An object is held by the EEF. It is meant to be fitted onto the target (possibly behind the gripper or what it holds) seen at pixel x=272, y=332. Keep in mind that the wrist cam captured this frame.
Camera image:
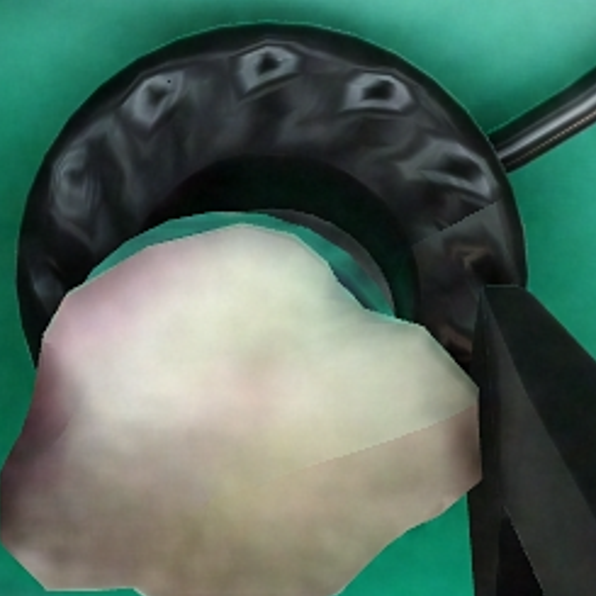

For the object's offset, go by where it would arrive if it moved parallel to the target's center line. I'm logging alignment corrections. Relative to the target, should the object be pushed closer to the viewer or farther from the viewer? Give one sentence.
It should be pushed closer to the viewer.
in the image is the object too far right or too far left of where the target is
too far left
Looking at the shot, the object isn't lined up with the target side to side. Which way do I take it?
Right
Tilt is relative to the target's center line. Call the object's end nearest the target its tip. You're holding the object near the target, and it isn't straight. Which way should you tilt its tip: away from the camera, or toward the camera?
away
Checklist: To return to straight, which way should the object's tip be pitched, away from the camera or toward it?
The tip should be pitched 3.2° away from the camera.
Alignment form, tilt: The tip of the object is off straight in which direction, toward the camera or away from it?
The tip is off straight by 3.2° toward the camera.
